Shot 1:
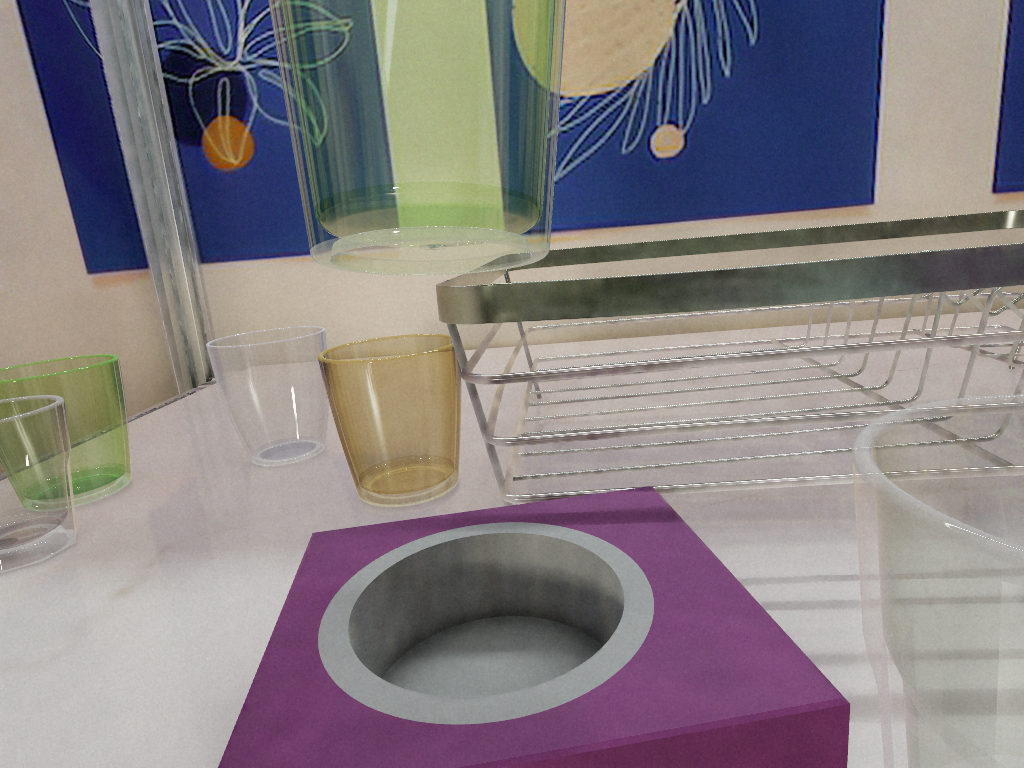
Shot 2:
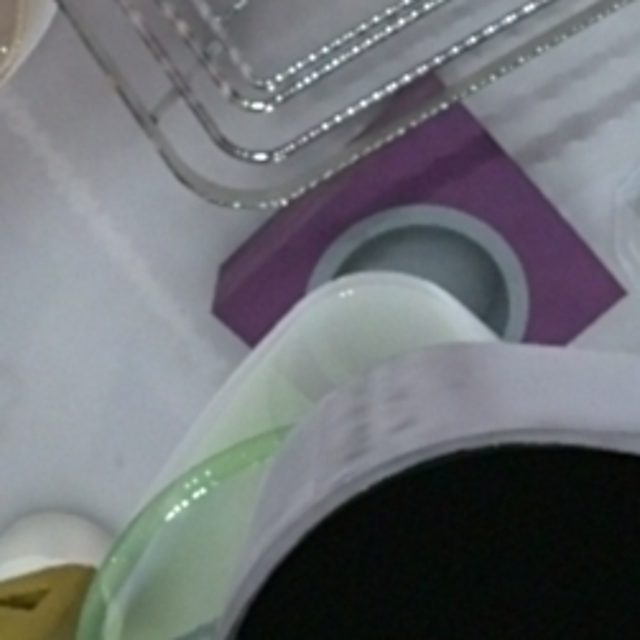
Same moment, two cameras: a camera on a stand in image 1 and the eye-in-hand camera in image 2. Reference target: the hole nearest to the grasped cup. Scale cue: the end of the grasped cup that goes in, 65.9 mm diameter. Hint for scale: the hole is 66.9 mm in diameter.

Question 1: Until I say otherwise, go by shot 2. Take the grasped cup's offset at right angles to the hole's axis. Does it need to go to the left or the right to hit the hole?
right

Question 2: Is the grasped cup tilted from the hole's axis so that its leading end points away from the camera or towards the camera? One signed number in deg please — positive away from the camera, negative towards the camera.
+11

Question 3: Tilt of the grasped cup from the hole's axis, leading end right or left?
Right

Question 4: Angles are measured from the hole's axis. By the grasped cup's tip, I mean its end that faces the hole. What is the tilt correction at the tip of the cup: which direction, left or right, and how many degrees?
Left, 2°

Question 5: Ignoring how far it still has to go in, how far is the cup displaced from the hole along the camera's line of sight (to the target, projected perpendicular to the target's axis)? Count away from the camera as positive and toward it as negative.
-22.0 mm

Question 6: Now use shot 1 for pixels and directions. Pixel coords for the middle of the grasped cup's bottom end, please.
(433, 260)

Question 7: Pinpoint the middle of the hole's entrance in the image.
(486, 597)

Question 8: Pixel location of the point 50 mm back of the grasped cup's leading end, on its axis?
(423, 62)

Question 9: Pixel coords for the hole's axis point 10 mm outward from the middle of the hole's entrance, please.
(482, 561)

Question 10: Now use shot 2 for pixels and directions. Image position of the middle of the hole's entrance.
(417, 313)

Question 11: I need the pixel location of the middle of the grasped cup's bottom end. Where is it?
(379, 381)

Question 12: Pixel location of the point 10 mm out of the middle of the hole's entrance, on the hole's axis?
(421, 325)

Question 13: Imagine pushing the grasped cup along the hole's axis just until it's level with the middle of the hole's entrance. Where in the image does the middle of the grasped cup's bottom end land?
(358, 269)

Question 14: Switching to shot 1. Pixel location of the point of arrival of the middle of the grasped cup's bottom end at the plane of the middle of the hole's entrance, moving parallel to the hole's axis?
(466, 546)
